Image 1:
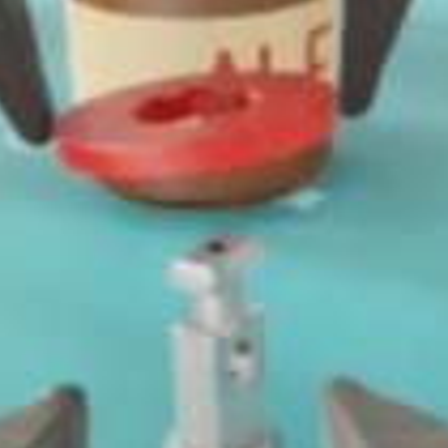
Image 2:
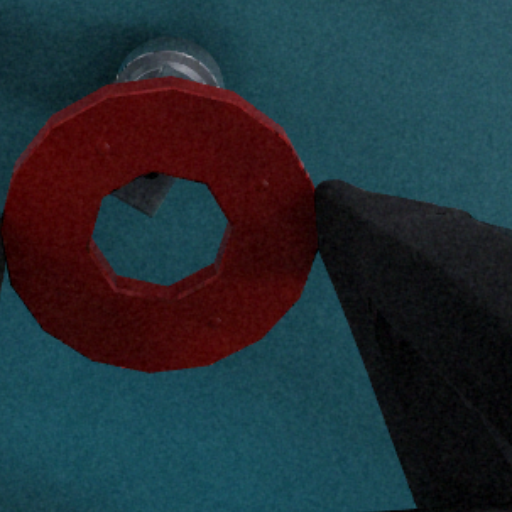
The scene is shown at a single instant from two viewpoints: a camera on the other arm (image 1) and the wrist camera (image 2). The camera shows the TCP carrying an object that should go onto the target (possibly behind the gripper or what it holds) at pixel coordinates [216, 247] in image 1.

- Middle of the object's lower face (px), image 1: [197, 135]
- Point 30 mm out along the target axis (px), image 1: [210, 67]
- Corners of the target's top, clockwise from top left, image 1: [171, 258], [220, 226], [259, 237], [211, 271]
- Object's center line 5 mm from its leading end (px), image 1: [192, 103]
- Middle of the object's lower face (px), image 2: [159, 222]
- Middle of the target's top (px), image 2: [150, 170]
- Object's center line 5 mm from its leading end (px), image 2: [160, 239]
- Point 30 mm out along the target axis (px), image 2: [133, 238]
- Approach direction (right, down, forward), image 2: [0.08, -0.30, 0.95]
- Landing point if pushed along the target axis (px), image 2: [166, 182]
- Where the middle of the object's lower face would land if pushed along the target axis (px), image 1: [201, 241]

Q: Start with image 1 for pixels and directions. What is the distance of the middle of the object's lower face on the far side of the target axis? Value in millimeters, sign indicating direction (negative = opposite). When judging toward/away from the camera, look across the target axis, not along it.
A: 2.2

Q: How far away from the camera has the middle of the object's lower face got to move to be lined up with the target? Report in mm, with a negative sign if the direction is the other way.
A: -2.2

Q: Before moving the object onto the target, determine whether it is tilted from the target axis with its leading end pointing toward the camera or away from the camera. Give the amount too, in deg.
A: Toward, 7°
